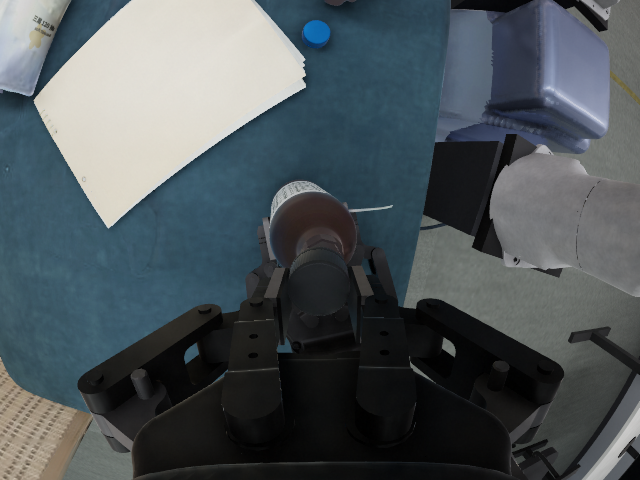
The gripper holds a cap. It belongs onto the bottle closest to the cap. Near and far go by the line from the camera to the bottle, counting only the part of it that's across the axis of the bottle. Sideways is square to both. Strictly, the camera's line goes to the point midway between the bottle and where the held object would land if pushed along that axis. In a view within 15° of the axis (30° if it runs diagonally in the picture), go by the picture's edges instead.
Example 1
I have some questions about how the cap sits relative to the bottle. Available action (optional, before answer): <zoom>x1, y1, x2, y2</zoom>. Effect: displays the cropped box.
<zoom>250, 210, 350, 310</zoom>
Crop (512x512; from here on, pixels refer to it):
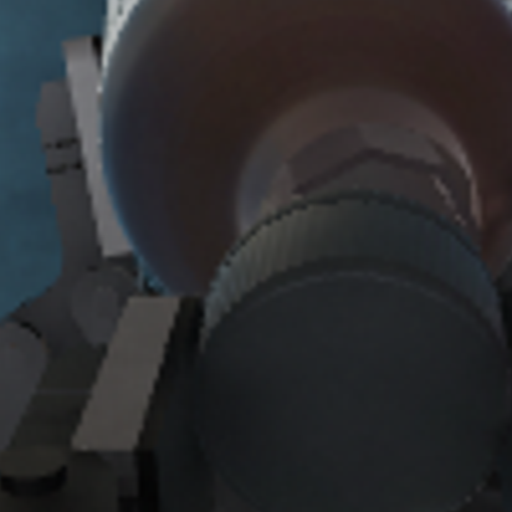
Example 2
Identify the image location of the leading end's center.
[353, 325]
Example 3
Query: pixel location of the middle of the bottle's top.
[379, 249]
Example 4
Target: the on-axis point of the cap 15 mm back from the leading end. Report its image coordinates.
[353, 393]
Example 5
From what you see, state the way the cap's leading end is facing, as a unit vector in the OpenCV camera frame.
[0.00, -0.32, 0.95]
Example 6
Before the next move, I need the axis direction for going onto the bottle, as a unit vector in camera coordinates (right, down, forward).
[-0.14, -0.26, 0.95]
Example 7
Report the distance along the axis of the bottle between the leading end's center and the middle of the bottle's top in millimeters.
23.2 mm
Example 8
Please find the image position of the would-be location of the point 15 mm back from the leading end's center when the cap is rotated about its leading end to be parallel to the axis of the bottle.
[376, 384]
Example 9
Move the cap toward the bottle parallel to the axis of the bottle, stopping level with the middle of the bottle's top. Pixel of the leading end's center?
[324, 252]
